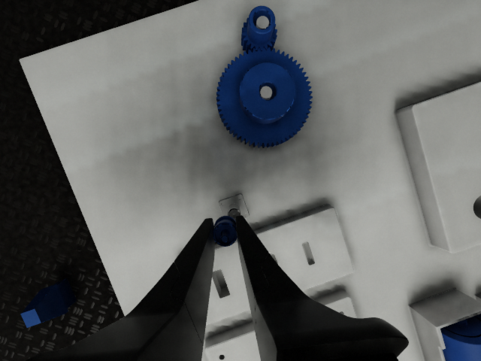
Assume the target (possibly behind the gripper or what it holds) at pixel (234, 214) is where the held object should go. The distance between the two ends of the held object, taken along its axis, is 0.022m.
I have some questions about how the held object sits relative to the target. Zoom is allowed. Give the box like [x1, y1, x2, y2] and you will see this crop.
[190, 170, 290, 270]
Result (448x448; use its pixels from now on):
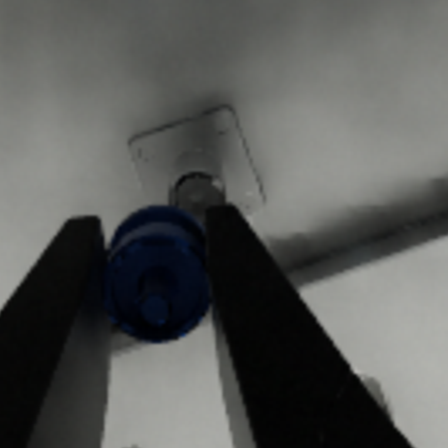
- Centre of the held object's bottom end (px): x=161, y=255
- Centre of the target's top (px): x=197, y=198
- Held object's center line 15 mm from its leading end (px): x=157, y=289
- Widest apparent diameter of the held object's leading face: 106 px
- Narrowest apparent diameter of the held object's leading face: 104 px
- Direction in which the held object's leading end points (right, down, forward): [-0.05, -0.03, 1.00]
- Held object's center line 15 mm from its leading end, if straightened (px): x=156, y=293
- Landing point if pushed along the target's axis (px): x=161, y=254
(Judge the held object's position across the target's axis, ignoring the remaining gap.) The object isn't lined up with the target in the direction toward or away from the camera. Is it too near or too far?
Too far
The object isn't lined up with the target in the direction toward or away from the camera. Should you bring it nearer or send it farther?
Nearer
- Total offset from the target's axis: 9 mm
